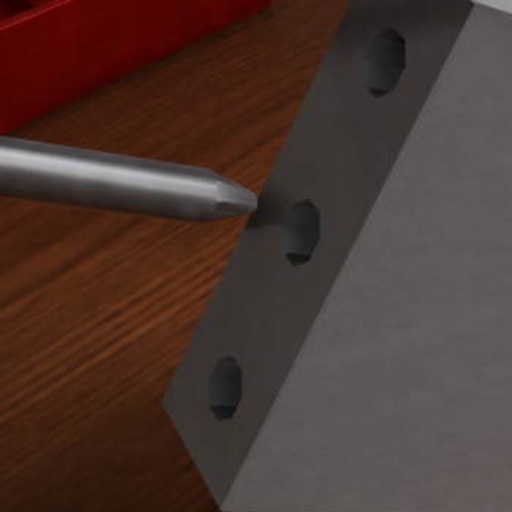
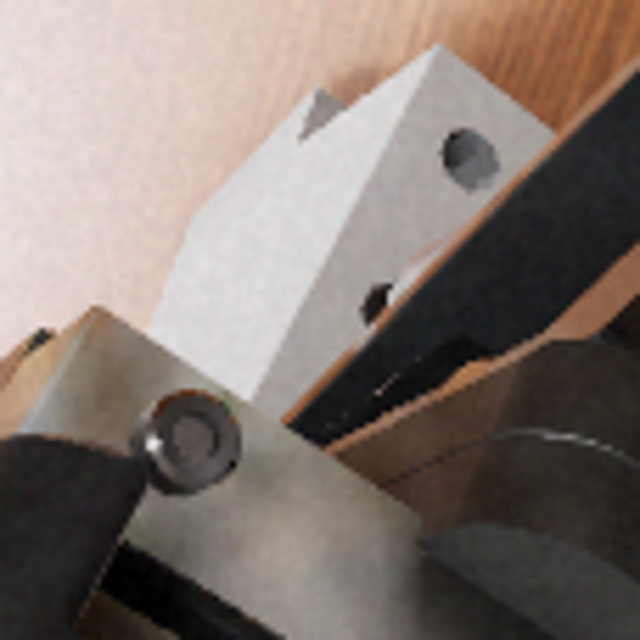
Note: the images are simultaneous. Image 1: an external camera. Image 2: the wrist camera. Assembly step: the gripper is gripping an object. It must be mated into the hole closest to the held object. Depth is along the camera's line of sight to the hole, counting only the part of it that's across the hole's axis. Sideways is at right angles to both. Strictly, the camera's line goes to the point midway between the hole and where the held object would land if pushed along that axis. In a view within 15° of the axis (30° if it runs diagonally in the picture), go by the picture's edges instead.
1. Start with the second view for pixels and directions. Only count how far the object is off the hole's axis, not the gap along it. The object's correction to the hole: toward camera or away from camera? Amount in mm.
Away from camera, 7.5 mm.
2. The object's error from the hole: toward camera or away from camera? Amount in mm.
Toward camera, 7.5 mm.
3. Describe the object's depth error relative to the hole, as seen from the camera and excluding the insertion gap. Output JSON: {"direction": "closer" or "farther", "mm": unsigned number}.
{"direction": "closer", "mm": 7.5}
